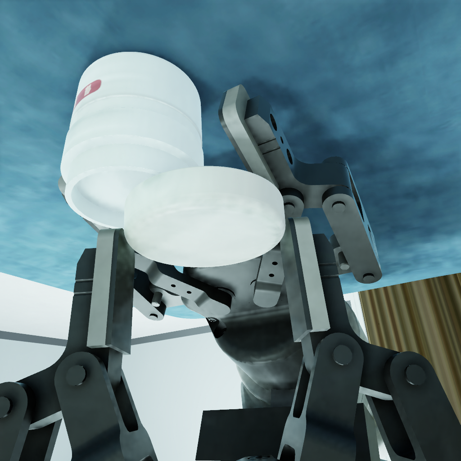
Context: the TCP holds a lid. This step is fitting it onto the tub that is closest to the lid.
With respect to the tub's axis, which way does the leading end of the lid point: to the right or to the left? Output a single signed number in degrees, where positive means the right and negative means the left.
-1
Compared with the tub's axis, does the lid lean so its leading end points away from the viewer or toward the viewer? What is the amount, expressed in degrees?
Toward, 1°
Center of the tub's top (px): [133, 204]
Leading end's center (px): [205, 210]
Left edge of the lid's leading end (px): [124, 208]
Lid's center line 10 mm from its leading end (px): [206, 236]
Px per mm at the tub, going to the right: 3.0
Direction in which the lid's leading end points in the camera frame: [-0.06, -0.90, 0.42]
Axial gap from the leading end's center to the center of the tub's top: 1.8 mm
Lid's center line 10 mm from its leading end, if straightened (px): [205, 236]
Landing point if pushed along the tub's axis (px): [205, 206]
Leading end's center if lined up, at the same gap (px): [133, 208]
